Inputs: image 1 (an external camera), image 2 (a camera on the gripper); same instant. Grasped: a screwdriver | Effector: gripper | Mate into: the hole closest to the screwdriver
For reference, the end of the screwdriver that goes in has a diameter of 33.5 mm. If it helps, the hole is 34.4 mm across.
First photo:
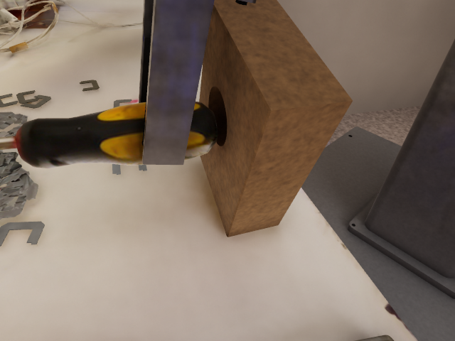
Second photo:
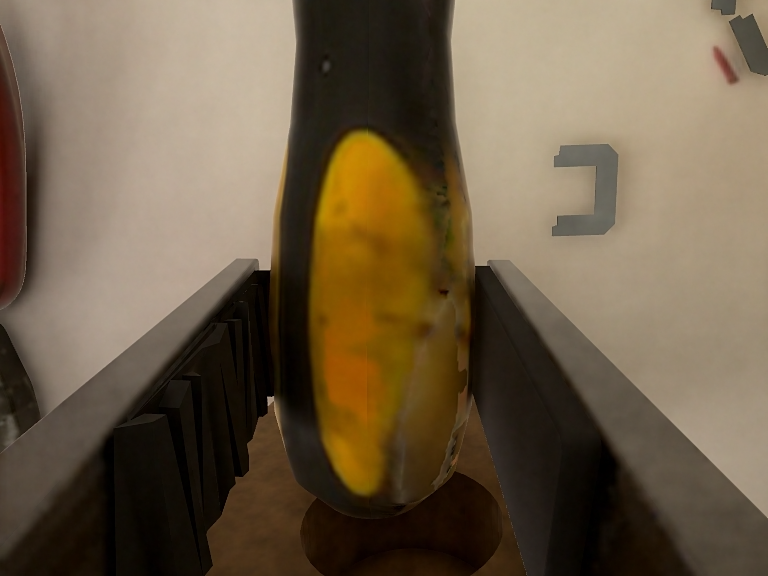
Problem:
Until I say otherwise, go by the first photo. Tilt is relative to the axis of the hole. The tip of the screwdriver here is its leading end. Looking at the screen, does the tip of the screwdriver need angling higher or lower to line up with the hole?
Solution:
Higher
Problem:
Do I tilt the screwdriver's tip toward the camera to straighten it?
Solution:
No.
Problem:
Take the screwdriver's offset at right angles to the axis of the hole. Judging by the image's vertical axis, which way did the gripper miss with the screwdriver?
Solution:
Down
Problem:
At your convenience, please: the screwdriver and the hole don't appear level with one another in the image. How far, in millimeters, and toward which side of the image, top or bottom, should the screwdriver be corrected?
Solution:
Toward the top, 6 mm
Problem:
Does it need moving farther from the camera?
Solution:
Yes.
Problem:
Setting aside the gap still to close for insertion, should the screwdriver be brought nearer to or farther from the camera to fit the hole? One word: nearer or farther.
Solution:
farther
